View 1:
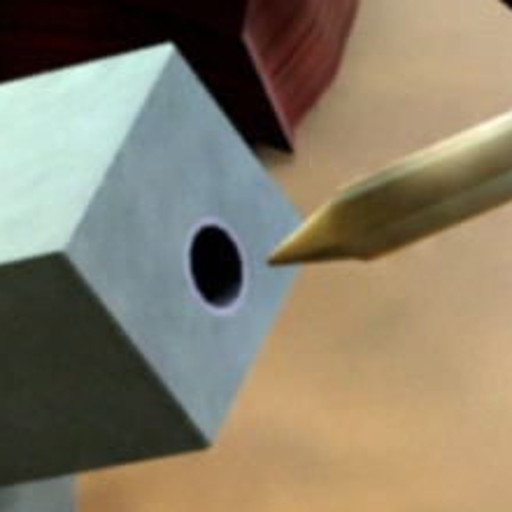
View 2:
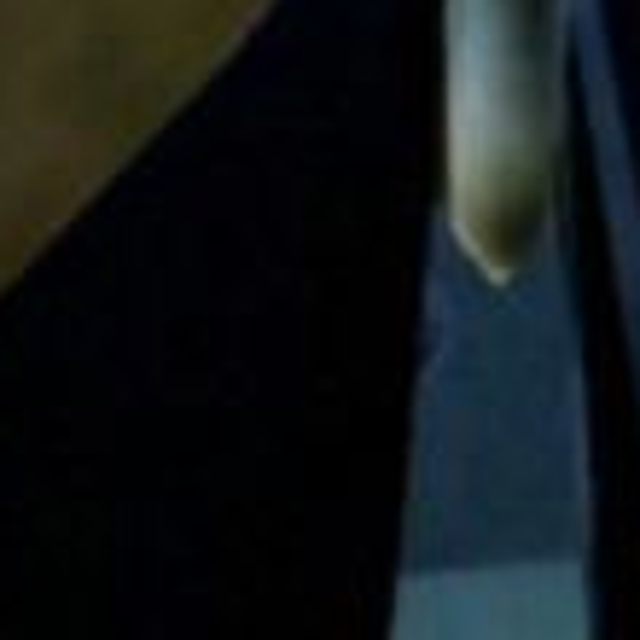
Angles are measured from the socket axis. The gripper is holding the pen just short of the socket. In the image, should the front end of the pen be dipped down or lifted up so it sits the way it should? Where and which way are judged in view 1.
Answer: up

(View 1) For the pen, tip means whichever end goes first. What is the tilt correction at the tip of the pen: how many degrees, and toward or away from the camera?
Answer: 4° away from the camera

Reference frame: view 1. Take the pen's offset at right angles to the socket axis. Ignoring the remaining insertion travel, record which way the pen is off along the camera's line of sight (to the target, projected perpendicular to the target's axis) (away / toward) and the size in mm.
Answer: Toward, 9.5 mm

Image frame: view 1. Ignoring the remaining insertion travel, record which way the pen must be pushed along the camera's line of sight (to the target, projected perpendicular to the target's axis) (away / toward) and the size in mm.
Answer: Away, 9.5 mm

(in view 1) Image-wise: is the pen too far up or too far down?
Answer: Too far down
